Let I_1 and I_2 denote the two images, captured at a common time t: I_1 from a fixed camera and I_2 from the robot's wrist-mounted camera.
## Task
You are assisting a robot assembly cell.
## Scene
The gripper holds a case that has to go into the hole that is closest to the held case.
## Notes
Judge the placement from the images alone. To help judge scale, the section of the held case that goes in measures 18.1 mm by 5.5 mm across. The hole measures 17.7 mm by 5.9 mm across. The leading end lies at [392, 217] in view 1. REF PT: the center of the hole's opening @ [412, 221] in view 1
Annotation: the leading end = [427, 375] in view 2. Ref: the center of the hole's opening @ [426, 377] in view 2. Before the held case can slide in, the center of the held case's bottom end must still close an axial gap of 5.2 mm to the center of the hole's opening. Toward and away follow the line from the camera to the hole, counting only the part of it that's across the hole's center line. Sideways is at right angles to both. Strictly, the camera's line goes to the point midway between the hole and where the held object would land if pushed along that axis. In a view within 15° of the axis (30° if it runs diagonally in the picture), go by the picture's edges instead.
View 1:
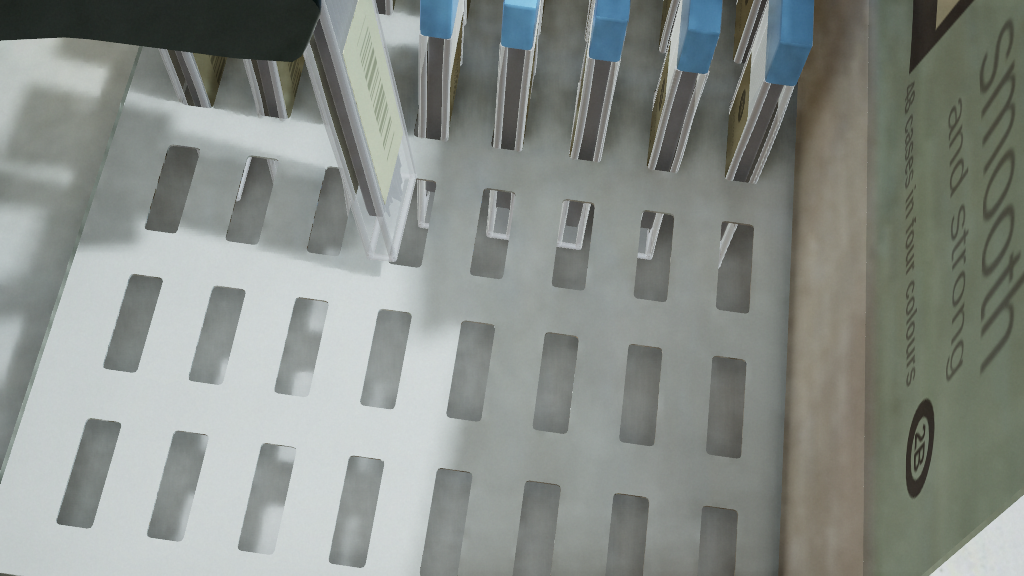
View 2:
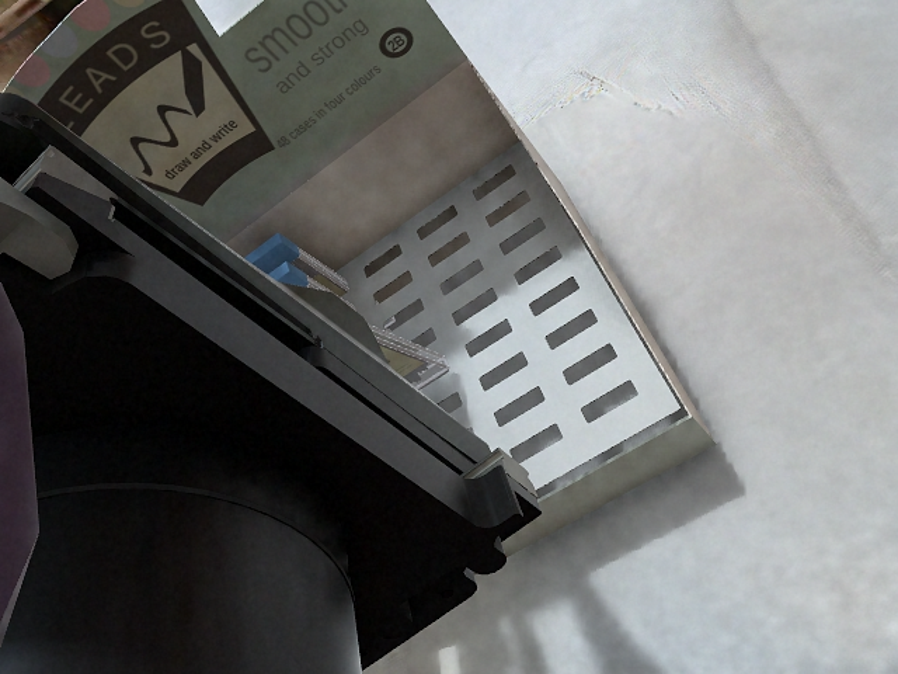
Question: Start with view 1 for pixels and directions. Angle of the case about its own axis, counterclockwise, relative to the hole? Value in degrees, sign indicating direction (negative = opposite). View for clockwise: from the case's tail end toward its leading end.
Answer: -2

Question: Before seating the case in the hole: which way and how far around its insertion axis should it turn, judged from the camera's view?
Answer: counterclockwise 2°

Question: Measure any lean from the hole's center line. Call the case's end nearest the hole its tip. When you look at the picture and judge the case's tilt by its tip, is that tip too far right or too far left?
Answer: The tip is too far right.

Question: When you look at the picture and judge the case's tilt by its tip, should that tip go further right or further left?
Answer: The tip should go further left.

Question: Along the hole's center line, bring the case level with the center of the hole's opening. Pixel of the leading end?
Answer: [393, 232]

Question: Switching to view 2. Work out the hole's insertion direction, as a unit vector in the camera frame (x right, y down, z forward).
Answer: [0.50, 0.36, 0.79]

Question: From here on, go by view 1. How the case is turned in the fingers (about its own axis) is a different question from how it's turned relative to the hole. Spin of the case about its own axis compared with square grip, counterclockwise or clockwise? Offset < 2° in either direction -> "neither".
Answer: Clockwise

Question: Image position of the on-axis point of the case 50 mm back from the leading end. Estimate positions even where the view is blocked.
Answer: [336, 12]

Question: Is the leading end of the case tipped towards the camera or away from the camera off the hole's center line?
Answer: Towards

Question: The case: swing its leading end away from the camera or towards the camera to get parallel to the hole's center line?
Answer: Away

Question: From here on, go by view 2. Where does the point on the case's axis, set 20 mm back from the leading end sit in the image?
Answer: [394, 363]

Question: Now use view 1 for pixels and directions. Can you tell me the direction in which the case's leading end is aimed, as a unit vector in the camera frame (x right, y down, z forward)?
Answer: [0.08, 0.51, 0.86]

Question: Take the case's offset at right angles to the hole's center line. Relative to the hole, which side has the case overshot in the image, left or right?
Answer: Left

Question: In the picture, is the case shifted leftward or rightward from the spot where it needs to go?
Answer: It's shifted leftward.

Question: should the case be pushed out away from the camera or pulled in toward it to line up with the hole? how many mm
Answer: pushed out away from the camera, 2.0 mm

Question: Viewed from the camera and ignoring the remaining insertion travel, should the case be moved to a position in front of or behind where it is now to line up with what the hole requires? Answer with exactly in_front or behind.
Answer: behind

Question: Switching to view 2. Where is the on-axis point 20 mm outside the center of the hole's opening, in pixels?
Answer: [394, 358]

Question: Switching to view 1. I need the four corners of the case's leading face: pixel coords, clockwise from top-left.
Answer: [388, 172], [418, 175], [397, 264], [366, 261]

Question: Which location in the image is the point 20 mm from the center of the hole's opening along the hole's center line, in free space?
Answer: [410, 159]

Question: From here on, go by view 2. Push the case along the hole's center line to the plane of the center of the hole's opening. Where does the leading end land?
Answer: [435, 380]

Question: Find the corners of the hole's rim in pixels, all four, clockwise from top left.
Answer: [403, 383], [444, 357], [450, 371], [408, 397]
